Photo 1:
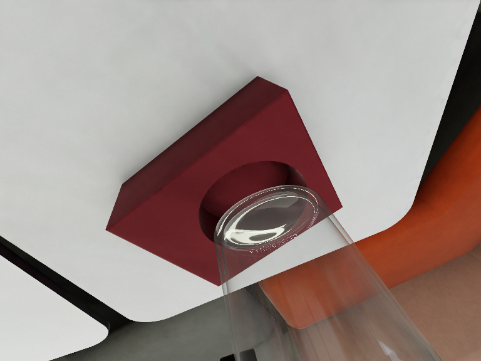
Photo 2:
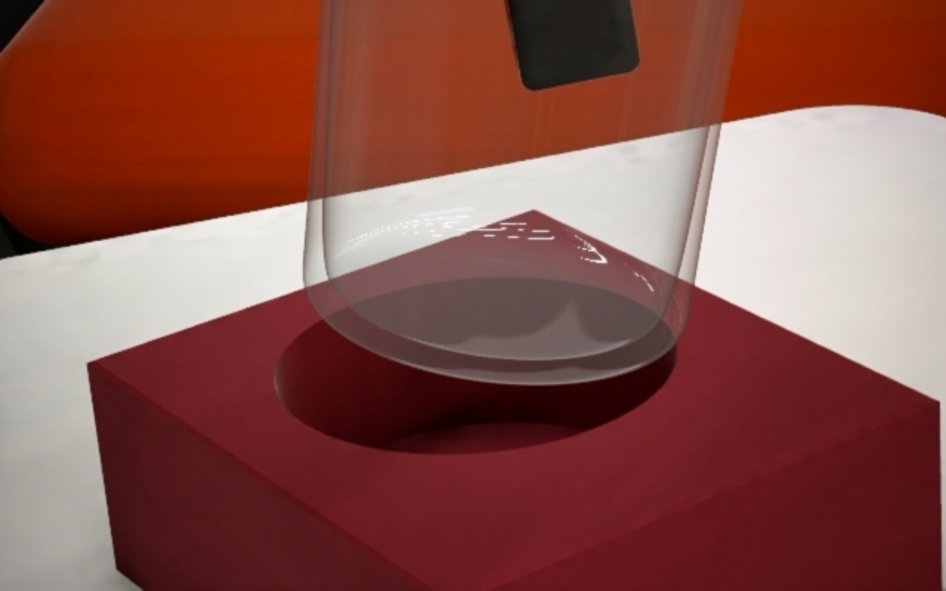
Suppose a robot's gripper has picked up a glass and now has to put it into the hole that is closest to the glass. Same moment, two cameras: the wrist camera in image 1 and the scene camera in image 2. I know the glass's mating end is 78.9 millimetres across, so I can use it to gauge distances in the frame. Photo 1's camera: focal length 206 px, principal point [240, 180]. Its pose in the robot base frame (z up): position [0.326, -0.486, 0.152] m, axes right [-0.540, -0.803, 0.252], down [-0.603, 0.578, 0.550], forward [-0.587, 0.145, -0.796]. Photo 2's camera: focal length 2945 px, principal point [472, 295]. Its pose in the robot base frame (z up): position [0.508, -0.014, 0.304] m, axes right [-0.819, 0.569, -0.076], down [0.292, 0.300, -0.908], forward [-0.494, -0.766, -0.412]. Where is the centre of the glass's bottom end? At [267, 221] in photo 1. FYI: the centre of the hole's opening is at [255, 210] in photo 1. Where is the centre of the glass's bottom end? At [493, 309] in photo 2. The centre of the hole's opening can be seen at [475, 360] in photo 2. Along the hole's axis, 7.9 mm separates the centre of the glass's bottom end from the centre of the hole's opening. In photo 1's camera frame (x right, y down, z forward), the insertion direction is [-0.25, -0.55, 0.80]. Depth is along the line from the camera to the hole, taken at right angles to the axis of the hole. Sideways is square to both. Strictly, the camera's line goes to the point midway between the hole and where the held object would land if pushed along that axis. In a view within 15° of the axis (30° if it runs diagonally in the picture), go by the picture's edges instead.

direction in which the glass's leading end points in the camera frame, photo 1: [-0.26, -0.69, 0.68]
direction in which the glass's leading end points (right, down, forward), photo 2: [-0.11, 0.91, 0.40]
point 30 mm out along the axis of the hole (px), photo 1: [271, 244]
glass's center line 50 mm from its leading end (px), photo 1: [300, 298]
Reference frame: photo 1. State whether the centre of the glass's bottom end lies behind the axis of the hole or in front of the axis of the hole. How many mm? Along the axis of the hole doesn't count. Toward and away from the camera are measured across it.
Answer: behind, 6.4 mm
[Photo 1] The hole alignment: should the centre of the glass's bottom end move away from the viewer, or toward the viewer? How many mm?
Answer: toward, 6.4 mm
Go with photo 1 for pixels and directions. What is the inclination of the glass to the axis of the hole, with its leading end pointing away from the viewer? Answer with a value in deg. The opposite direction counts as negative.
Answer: -10
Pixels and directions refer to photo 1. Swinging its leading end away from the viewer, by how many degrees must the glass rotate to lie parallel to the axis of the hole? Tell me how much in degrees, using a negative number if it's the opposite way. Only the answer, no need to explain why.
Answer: 10
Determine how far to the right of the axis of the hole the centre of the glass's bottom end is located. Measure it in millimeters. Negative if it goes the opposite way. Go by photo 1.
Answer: 4.3
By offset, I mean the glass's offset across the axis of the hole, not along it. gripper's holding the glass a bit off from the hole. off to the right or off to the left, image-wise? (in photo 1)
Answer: to the right
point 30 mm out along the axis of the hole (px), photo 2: [463, 222]
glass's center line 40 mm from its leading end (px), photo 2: [515, 124]
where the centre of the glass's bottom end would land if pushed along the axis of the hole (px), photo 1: [263, 213]
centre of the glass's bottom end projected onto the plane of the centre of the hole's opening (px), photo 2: [496, 345]
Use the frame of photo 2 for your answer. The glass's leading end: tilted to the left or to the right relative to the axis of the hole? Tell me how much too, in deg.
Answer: left, 10°
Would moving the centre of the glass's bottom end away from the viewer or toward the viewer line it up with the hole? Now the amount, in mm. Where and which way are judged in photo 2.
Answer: toward, 6.3 mm
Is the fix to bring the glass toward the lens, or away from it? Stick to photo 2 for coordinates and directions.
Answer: Toward the lens, 6.3 mm.
